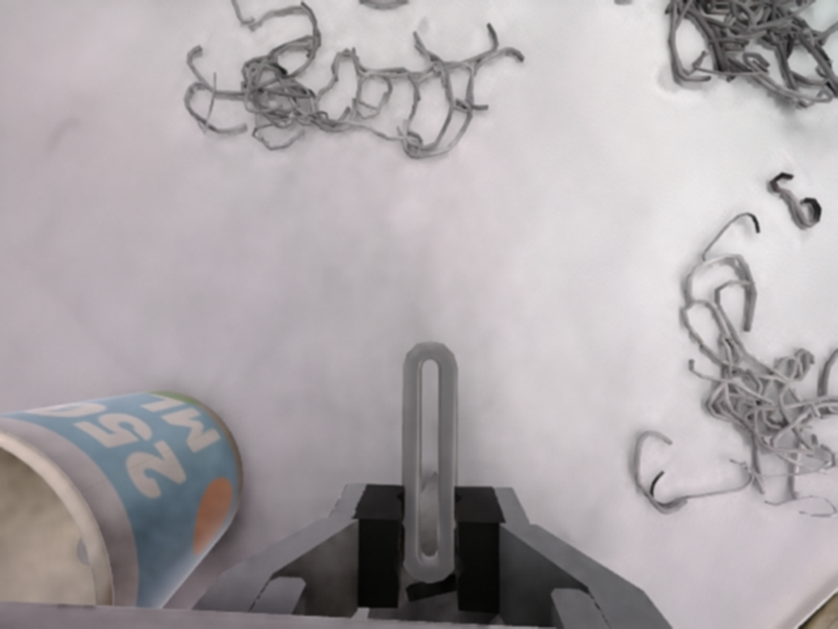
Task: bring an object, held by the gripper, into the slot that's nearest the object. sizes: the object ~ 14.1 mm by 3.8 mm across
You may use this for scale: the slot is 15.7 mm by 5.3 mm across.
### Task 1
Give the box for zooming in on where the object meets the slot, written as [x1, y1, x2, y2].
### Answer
[250, 339, 540, 629]
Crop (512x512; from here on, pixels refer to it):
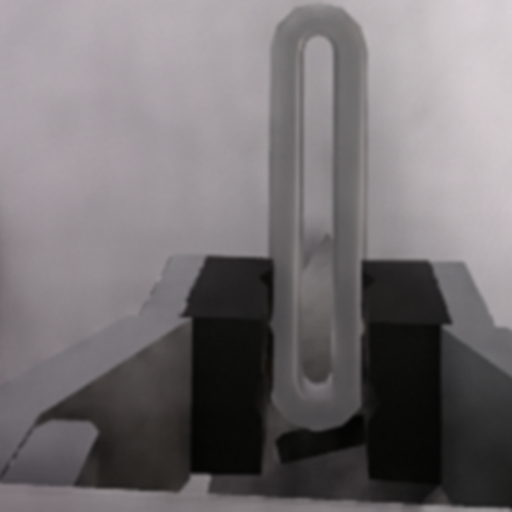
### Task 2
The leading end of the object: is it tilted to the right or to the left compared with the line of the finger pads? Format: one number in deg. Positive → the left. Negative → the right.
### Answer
0
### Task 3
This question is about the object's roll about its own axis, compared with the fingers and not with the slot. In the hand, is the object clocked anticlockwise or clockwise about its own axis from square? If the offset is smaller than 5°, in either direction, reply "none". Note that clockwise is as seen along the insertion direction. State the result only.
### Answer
none
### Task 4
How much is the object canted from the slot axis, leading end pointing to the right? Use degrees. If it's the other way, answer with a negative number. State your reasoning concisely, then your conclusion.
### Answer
Leading end at (316, 425)
50 mm back along its center line: (318, 70)
If it were straight, that would be at (223, 84)
The difference has a component of 94.4 px to the right
At about 6.89 px/mm, that's 94.4 / 6.89 = 13.7 mm
Its rear end leans asin(13.7 / 50) = 16° that way, so its leading end points to the left
Final answer: -16
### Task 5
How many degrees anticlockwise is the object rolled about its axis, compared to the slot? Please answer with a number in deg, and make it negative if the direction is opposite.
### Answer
1
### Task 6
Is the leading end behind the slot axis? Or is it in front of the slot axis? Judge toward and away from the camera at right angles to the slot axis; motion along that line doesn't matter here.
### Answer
in front
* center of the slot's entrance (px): (325, 437)
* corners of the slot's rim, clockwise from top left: (275, 435), (376, 410), (380, 440), (272, 466)
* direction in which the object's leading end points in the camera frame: [-0.01, 1.00, -0.05]
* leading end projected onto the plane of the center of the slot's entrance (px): (322, 447)
